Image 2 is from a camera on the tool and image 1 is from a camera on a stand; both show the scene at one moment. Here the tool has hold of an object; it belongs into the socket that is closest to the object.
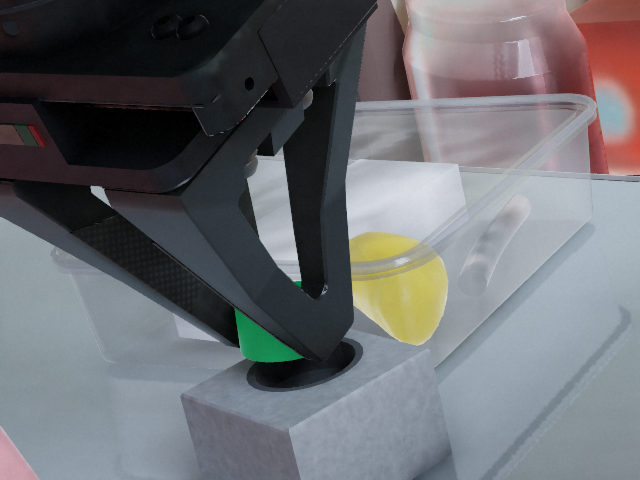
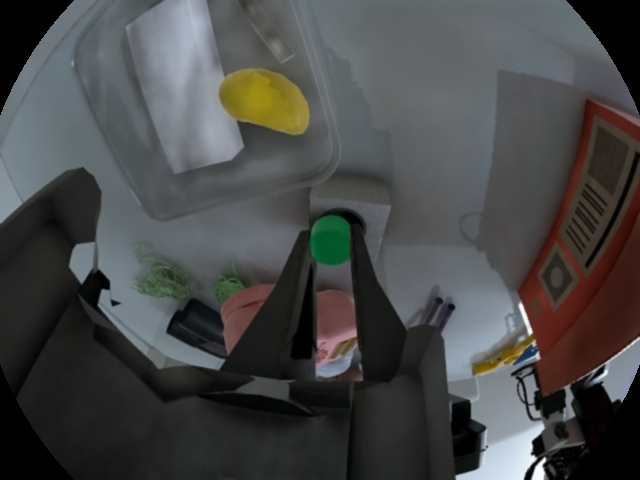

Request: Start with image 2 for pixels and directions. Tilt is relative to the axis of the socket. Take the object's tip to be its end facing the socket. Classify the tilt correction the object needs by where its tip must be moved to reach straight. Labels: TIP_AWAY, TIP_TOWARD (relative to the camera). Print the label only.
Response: TIP_TOWARD

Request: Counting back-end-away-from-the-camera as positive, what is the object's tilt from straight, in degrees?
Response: -7.0 degrees

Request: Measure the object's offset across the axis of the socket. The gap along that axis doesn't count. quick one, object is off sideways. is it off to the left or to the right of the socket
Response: to the left

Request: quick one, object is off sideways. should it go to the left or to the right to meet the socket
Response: to the right

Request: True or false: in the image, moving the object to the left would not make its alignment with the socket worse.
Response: False
